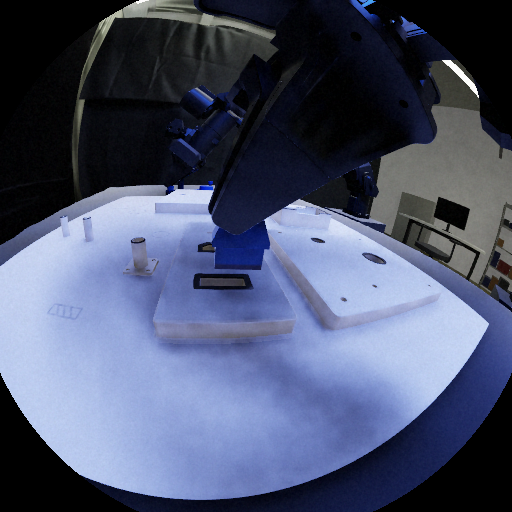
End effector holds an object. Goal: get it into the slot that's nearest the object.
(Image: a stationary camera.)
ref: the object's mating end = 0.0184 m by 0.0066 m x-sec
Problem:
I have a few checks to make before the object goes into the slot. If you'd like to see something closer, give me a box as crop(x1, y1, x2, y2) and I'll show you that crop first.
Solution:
crop(170, 190, 310, 330)
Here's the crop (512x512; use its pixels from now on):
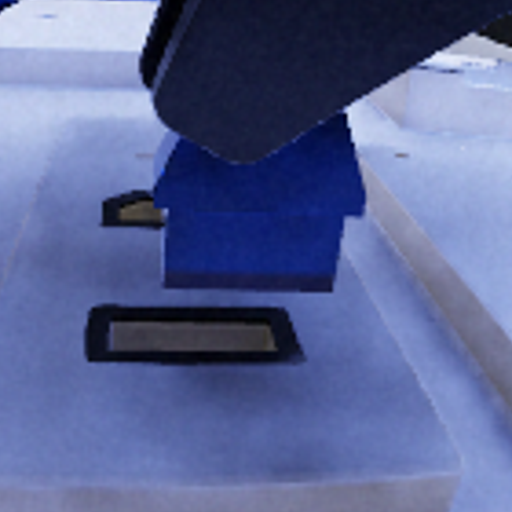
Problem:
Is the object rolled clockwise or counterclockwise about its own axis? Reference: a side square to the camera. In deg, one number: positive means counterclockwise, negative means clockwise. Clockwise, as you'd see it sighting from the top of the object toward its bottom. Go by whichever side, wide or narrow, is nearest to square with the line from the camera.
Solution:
10
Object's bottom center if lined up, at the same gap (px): [195, 270]
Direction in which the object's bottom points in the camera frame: [-0.14, 0.91, 0.40]
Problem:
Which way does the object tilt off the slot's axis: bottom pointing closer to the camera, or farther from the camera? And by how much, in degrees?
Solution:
Closer, 1°
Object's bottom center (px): [245, 276]
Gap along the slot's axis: 8.3 mm
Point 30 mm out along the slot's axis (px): [210, 74]
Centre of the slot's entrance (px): [191, 333]
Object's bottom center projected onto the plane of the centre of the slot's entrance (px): [239, 339]
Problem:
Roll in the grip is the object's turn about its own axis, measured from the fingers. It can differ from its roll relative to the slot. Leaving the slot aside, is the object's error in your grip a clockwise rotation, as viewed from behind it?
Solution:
Yes
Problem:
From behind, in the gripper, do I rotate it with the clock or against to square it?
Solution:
against
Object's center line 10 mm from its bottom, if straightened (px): [254, 191]
